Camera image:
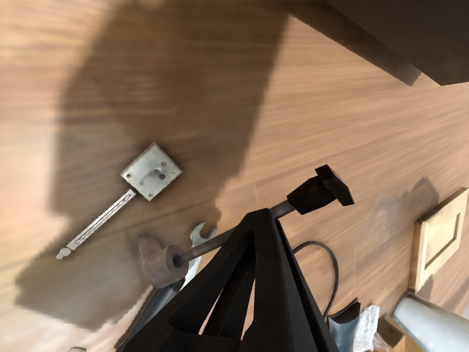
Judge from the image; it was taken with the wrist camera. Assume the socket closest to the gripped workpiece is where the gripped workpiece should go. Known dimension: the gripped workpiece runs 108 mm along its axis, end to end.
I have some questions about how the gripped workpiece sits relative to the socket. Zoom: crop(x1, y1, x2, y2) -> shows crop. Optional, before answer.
crop(140, 190, 240, 290)
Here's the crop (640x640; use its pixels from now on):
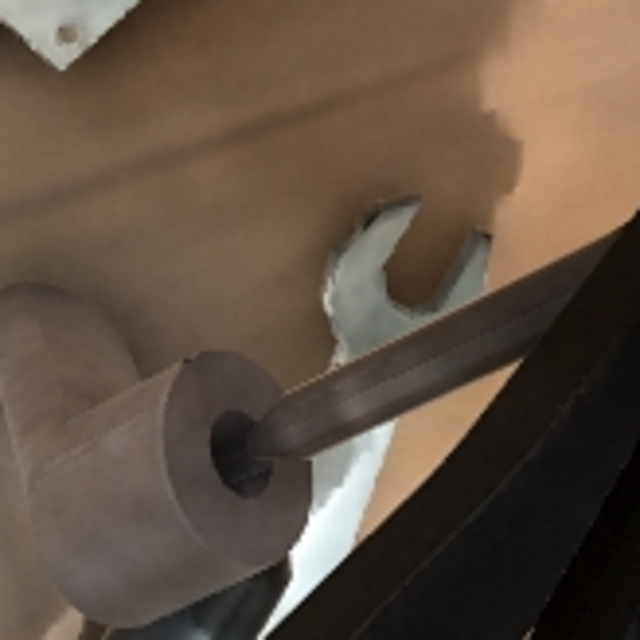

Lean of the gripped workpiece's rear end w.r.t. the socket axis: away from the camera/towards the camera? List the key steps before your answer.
If it were straight, the gripped workpiece would be seen about 52° from end-on
It's seen about 48° from end-on
Its rear end leans 52 - 48 = 4° towards the camera, so its leading end points away from the camera
Final answer: towards

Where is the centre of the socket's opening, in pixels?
x=241, y=453

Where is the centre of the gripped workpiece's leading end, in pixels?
x=256, y=445

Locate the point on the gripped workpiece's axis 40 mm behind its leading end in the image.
x=570, y=287

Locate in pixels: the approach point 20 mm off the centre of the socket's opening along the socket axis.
x=396, y=376

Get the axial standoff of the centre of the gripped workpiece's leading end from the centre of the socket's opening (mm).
2.0 mm

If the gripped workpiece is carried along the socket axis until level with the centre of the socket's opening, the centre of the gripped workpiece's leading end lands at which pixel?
x=241, y=453

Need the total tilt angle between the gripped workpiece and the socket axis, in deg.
4 deg
